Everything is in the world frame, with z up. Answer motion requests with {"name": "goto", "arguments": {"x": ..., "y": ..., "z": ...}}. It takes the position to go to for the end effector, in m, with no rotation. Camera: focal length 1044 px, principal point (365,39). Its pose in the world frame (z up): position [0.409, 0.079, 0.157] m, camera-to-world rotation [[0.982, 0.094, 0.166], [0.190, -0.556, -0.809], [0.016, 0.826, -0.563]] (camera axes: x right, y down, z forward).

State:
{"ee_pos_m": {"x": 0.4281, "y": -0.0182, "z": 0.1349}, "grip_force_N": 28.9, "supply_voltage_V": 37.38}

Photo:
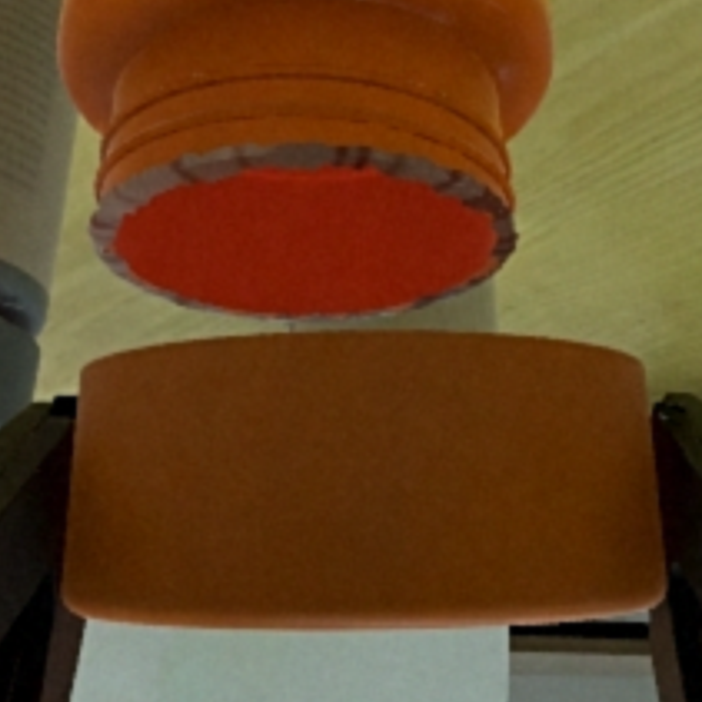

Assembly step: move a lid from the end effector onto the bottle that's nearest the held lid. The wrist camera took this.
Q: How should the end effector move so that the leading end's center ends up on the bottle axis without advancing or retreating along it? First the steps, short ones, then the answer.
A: Now at {"x": 0.4281, "y": -0.0182, "z": 0.1349}
Move by {"x": -0.0057, "y": 0.0019, "z": 0.0000}
x: 0.4281 - 0.0057 = 0.4224
y: -0.0182 + 0.0019 = -0.0163
z: 0.1349 + 0.0000 = 0.1349
Answer: {"name": "goto", "arguments": {"x": 0.4224, "y": -0.0163, "z": 0.1349}}
